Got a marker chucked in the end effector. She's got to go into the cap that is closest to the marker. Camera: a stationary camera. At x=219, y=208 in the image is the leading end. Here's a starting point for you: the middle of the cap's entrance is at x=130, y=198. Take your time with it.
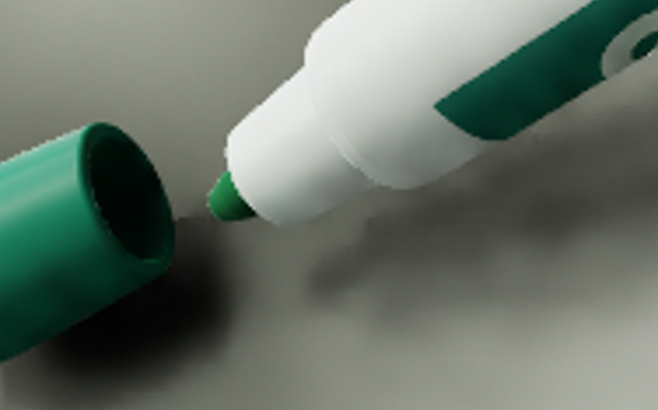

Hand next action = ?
Tilt the marker's back end 8° toward the bottom of the picture and 11° away from the viewer, pivoting on its leading end. Shift the marker 4 mm toward the top of the picture and 3 mm away from the viewer. Then guide it straight in.
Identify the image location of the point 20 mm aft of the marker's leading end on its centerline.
x=363, y=111
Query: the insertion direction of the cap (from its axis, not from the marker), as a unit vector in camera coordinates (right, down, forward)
[-0.81, 0.33, 0.49]
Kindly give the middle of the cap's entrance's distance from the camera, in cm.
19.6 cm
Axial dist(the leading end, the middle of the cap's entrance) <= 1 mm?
No
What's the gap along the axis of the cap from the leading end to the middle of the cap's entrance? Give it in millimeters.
10 mm
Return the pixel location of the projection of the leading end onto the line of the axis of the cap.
x=213, y=160
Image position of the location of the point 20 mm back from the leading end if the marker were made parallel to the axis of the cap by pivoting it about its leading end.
x=395, y=131
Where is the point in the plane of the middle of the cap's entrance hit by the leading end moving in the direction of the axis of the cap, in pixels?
x=134, y=244
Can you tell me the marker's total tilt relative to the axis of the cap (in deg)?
14
